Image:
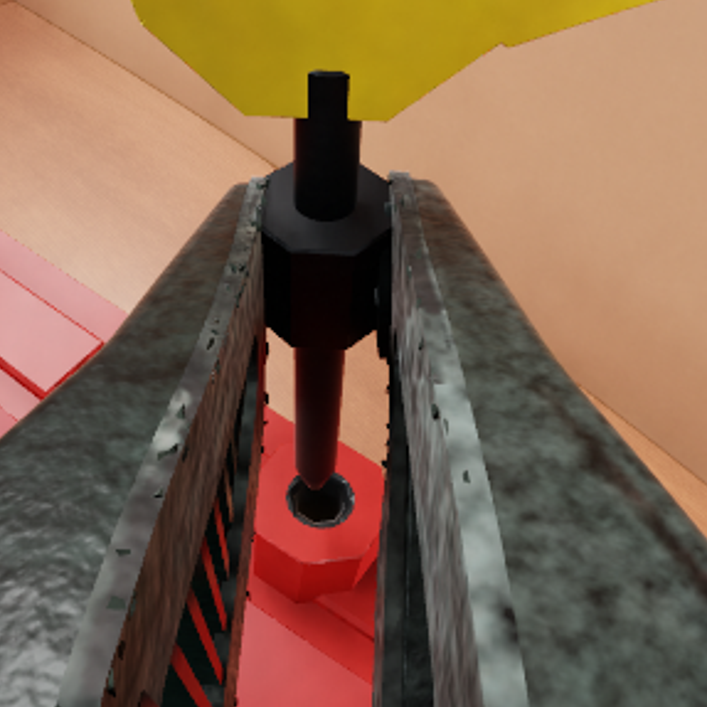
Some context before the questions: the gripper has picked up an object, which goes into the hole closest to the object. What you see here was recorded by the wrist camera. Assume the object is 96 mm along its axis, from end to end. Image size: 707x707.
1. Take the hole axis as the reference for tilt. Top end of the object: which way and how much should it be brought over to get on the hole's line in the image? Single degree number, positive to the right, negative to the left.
4°
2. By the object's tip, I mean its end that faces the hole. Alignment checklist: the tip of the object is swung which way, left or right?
right
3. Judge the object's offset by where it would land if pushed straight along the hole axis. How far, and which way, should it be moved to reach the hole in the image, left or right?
1.3 mm right
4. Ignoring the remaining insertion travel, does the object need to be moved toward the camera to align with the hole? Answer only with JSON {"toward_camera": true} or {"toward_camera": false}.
{"toward_camera": false}
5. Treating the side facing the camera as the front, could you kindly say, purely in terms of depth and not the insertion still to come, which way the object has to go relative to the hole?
Toward the back
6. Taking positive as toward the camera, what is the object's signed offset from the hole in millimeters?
+2.1 mm
